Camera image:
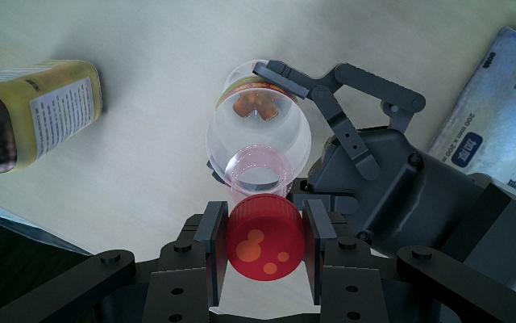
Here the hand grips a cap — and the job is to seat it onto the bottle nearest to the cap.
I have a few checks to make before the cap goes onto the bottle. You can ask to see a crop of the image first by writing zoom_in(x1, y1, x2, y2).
zoom_in(150, 110, 330, 290)
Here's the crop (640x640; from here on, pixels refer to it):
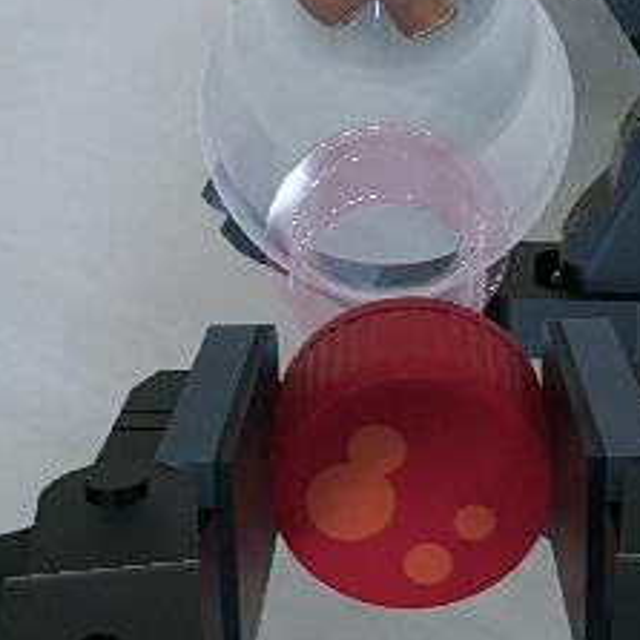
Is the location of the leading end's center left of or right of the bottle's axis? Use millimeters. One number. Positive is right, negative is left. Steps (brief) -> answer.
Leading end at [409, 417], bottle at [387, 286]
Gap along the axis ≈ 25.9 mm
Pushed straight on, it lands at [402, 317]
Its miss has a component of 13.4 px right
Scale that way ≈ 7.98 px/mm
Offset = 13.4 / 7.98 = 1.7 mm
So: 1.7
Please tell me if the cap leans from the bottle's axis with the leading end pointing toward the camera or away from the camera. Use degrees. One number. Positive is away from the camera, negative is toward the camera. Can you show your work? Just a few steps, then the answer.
Leading end at [409, 417]
10 mm back along its center line: [411, 465]
If it were straight, that would be at [413, 464]
The difference has a component of 0.4 px away from the camera
At about 8.49 px/mm, that's 0.4 / 8.49 = 0.0 mm
Its rear end leans asin(0.0 / 10) = 0° that way
So: 0
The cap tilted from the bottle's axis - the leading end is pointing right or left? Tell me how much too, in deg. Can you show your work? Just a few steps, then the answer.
Leading end at [409, 417]
10 mm back along its center line: [411, 465]
If it were straight, that would be at [413, 464]
The difference has a component of 1.6 px left
At about 9.69 px/mm, that's 1.6 / 9.69 = 0.2 mm
Its rear end leans asin(0.2 / 10) = 1° that way, so its leading end points right
So: right, 1°
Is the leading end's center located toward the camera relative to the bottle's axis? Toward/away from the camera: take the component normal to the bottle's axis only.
no
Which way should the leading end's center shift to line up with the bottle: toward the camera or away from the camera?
toward
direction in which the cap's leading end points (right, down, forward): [0.00, -0.34, 0.94]
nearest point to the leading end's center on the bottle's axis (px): [392, 382]
